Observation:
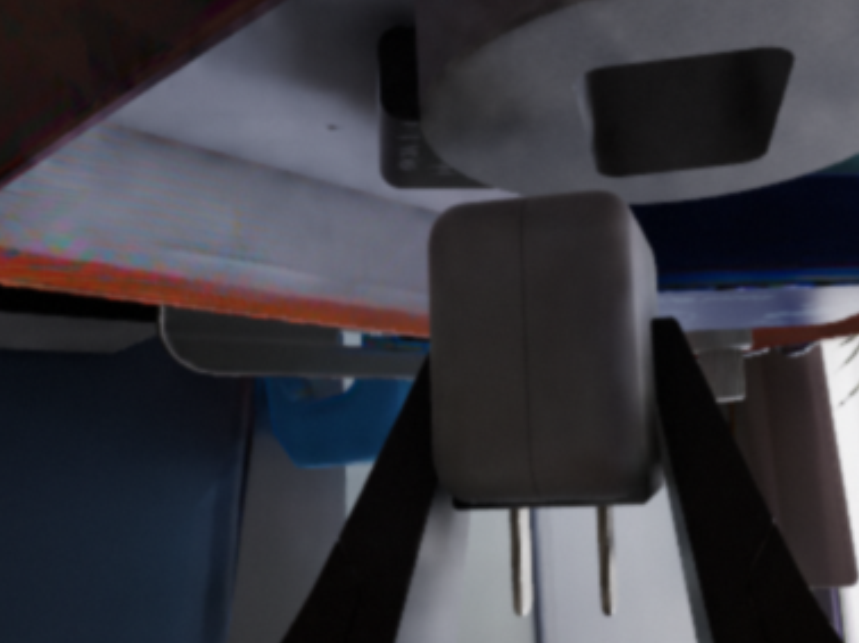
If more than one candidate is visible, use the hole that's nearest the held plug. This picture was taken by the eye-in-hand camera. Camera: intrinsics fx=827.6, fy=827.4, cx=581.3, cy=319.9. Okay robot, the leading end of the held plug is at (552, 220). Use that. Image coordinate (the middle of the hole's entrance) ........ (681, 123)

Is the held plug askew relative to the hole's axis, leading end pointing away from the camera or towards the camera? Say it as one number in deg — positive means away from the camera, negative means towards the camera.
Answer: -2.9
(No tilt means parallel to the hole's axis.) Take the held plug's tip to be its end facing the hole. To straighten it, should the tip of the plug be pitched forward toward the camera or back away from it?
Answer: The tip should be pitched back away from the camera.
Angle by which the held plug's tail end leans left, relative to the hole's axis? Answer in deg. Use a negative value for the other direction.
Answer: +1.8
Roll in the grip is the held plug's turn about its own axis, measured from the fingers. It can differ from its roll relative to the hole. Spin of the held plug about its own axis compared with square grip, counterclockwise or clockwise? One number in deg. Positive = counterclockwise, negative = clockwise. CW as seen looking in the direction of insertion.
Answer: +7.2
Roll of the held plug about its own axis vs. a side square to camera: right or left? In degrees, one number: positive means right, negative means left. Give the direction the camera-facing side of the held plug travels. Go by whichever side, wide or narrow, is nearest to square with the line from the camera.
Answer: -12.2
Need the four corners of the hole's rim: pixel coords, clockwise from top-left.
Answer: (569, 71), (799, 42), (764, 161), (598, 179)
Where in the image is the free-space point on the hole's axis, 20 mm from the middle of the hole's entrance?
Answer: (694, 243)
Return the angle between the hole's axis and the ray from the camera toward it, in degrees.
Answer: 67.2
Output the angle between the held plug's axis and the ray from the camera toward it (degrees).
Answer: 75.9
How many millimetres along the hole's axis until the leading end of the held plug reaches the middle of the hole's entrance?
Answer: 14.8 mm
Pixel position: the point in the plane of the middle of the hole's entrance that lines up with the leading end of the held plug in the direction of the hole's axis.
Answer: (546, 130)
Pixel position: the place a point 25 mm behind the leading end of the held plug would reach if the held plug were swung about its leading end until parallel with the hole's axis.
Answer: (564, 379)
